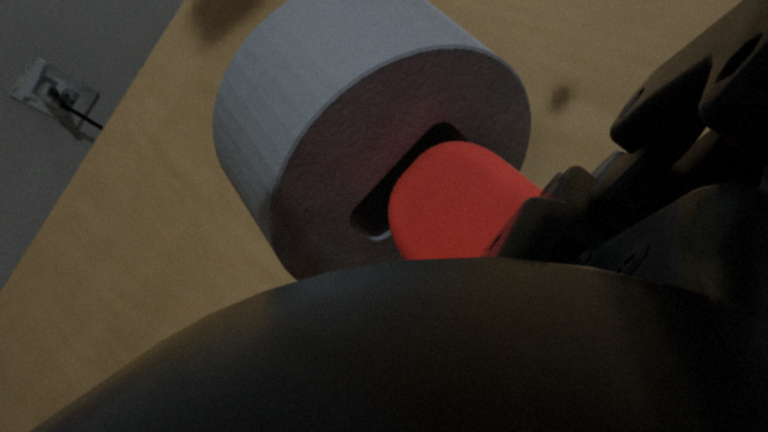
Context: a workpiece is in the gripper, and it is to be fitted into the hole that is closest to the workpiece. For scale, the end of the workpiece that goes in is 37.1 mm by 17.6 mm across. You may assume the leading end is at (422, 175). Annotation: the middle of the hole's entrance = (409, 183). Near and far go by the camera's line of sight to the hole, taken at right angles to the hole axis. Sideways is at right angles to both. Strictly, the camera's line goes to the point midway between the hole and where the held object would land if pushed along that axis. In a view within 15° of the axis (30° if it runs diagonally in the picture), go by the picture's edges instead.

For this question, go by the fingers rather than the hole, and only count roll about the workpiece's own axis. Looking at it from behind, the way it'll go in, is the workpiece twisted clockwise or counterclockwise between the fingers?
clockwise

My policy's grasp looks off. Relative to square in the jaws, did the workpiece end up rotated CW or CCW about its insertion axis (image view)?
CW

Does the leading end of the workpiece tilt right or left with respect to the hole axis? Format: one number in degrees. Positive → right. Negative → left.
0

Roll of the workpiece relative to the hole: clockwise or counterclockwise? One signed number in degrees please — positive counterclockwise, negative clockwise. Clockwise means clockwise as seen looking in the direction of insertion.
+1

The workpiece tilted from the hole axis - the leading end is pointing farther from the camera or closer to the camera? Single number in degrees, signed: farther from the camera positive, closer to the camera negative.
0

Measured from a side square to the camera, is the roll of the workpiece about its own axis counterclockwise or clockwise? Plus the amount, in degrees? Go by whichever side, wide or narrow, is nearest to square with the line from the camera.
6° counterclockwise

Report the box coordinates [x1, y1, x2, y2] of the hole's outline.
[349, 123, 468, 240]

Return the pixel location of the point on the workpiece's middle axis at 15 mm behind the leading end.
(452, 207)

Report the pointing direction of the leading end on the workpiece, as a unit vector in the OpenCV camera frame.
[-0.49, -0.59, 0.64]

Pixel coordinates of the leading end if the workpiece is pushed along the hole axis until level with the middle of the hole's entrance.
(421, 174)
